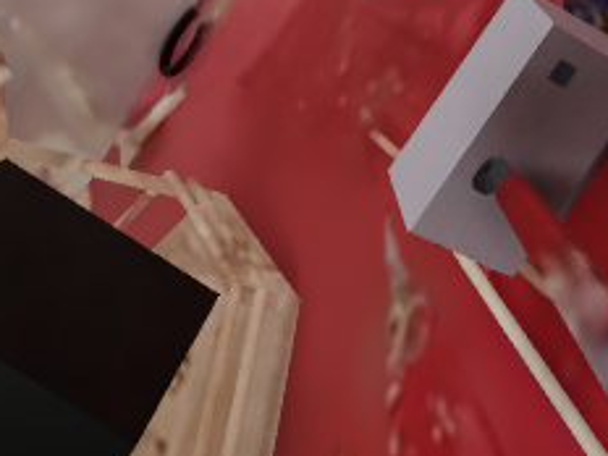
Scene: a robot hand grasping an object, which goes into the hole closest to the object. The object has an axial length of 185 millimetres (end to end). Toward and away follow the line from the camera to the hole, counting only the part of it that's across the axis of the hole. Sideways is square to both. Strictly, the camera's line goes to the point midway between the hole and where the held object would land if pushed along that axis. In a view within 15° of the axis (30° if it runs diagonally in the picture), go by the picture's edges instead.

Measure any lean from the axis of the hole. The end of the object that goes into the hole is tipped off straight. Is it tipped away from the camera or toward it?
toward
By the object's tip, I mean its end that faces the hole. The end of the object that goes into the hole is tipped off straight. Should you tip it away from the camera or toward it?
away
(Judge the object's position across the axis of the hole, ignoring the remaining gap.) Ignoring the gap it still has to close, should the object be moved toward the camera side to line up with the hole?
Yes
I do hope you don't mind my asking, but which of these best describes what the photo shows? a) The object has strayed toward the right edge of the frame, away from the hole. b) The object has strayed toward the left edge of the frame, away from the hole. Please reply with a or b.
a
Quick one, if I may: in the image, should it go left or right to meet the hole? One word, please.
left
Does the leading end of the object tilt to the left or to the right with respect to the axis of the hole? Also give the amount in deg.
4 degrees left
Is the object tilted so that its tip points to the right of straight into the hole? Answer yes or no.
no
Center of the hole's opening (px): (491, 175)
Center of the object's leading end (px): (510, 189)
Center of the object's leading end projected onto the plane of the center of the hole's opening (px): (506, 181)
